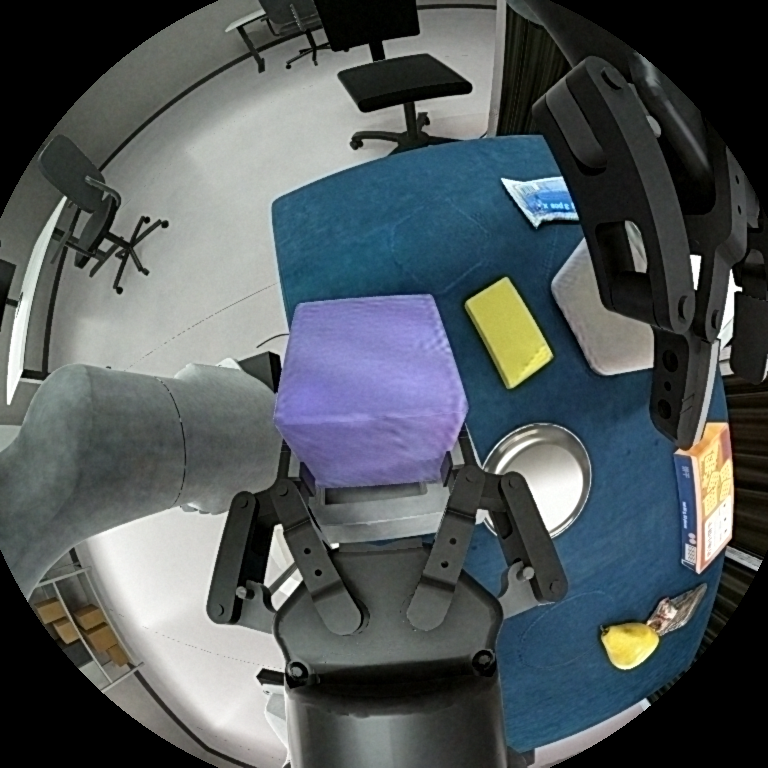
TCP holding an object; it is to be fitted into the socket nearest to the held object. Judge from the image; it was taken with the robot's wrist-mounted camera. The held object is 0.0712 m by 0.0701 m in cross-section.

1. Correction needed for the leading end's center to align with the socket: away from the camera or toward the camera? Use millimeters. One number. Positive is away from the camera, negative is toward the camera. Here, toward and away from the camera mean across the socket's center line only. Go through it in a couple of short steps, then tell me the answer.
Leading end at (374, 430), socket at (367, 454)
Gap along the axis ≈ 28.6 mm
Pushed straight in, it lands at (377, 457)
Its miss has a component of 3.9 px toward the camera
Scale that way ≈ 1.18 px/mm
Offset = 3.9 / 1.18 = 3.3 mm
Final answer: 3.3
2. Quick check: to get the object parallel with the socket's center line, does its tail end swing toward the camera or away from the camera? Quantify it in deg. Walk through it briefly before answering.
If it were straight, the object would be seen about 40° from end-on
It's seen about 29° from end-on
Its tail end leans 40 - 29 = 11° toward the camera, so its leading end points away from the camera
Final answer: away, 11 degrees
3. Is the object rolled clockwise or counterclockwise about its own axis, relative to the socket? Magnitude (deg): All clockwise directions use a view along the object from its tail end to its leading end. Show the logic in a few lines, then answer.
Across its leading end, its midline runs from (318, 434) to (431, 426)
Matched to the socket, that would run from (318, 436) to (430, 424)
So it's rolled about 2° clockwise
Final answer: clockwise, 2 degrees
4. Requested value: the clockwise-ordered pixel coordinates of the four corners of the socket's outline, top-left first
(319, 420), (409, 411), (428, 493), (315, 505)
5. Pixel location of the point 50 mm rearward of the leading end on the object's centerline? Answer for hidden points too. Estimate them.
(369, 378)
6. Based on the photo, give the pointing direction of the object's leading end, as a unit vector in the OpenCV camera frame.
[0.02, 0.62, 0.78]
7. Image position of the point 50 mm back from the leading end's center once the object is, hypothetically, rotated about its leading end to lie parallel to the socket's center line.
(367, 365)
